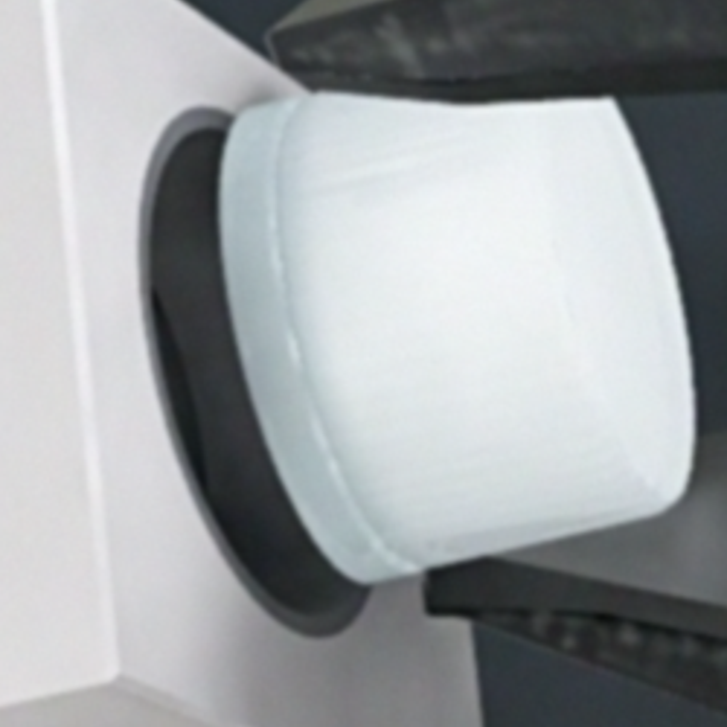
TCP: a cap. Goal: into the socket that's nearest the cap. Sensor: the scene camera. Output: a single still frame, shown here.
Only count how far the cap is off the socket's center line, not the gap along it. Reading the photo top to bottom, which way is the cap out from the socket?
Toward the top
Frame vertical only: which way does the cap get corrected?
Toward the bottom
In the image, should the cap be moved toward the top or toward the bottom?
Bottom
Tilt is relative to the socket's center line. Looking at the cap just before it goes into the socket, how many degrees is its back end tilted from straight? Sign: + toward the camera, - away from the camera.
-5°
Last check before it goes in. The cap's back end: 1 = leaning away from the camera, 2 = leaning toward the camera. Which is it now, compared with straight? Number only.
1
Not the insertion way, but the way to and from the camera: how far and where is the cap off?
1.7 mm too far from the camera
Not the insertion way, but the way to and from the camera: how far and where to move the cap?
1.7 mm closer to the camera
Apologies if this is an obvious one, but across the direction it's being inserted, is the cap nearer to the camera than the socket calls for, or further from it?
further
